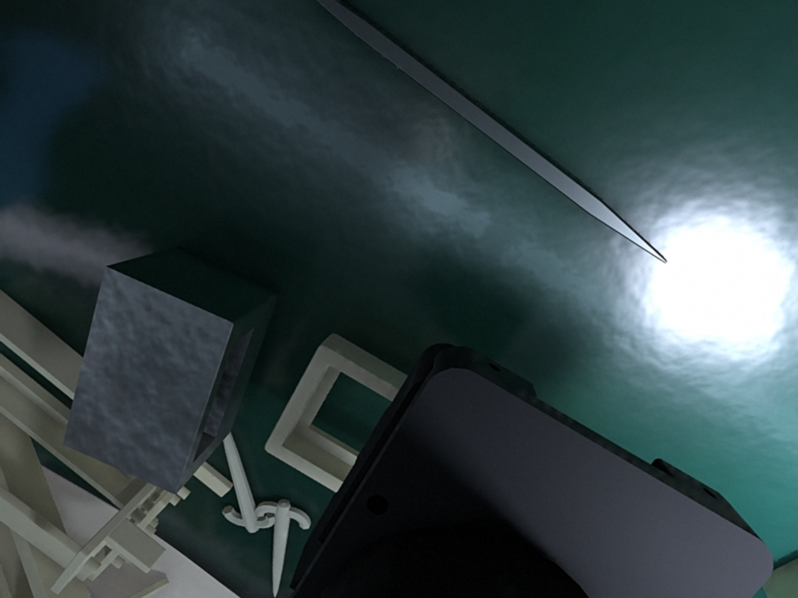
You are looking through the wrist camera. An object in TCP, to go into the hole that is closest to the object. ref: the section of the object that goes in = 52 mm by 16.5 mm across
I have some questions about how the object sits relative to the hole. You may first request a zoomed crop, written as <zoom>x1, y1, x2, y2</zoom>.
<zoom>170, 210, 480, 520</zoom>
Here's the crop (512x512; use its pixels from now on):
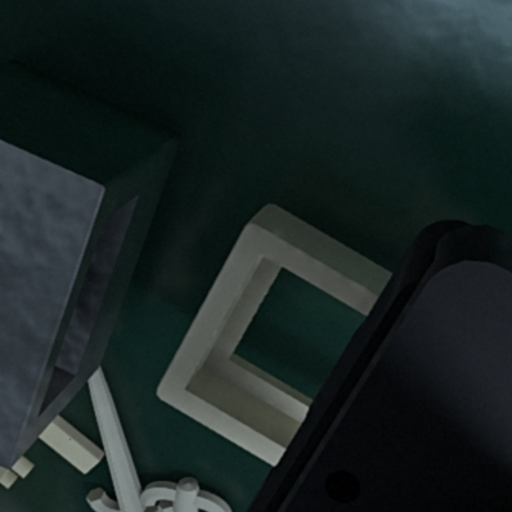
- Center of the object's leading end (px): (210, 296)
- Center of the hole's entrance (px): (88, 305)
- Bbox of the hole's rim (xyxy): [36, 193, 139, 418]
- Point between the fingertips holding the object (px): (485, 351)
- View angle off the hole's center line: 76 degrees
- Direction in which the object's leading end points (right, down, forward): [-0.86, -0.50, 0.02]
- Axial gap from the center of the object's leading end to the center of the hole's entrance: 24.5 mm
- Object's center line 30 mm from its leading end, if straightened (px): (323, 346)
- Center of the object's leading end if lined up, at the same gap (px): (183, 347)
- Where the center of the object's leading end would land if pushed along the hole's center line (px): (119, 256)

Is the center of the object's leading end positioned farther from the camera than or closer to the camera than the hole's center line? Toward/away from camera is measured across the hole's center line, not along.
Farther

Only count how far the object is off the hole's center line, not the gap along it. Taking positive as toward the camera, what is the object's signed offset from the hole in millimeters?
-4.2 mm

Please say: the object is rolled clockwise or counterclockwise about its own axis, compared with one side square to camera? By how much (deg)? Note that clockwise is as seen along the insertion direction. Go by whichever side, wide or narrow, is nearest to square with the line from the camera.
Counterclockwise, 29 degrees

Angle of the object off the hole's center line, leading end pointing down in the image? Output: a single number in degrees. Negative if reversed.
-6

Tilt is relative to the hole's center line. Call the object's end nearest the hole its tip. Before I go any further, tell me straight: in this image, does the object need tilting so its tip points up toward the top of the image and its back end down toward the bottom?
No

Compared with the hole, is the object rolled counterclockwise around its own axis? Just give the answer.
No

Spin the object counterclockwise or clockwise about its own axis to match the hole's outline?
Counterclockwise
